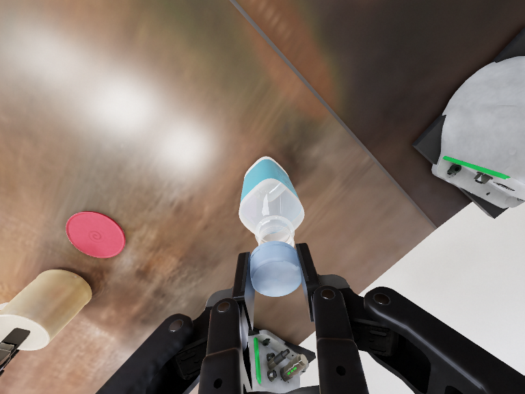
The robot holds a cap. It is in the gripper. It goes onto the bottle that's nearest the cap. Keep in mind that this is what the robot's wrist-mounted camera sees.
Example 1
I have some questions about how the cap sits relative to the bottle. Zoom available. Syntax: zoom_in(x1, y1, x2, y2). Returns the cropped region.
zoom_in(230, 190, 330, 290)
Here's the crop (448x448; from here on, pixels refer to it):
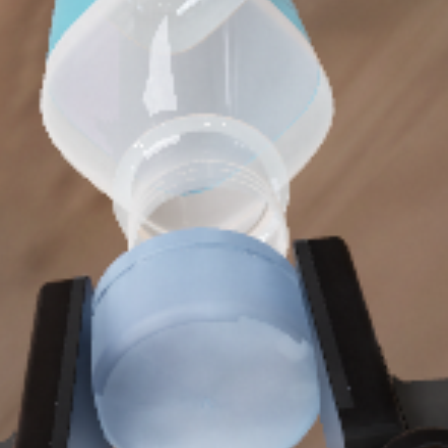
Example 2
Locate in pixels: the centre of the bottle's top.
(209, 249)
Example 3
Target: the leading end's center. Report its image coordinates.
(198, 313)
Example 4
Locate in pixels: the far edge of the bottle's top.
(217, 313)
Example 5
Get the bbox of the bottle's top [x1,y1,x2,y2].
[129, 181, 288, 313]
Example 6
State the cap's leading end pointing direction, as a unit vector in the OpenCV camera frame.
[-0.03, -0.44, 0.90]
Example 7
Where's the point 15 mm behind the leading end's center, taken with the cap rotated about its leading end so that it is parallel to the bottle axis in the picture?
(208, 393)
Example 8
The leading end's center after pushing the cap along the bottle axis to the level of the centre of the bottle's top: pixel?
(187, 221)
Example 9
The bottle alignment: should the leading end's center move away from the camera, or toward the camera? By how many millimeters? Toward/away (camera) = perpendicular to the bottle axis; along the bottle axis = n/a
Away, 6.2 mm
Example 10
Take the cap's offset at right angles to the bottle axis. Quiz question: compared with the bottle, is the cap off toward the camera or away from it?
Toward it
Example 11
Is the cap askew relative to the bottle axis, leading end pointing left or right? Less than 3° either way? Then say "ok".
ok
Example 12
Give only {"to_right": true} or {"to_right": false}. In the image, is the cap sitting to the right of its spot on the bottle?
{"to_right": false}
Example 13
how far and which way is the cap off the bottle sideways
2.9 mm left
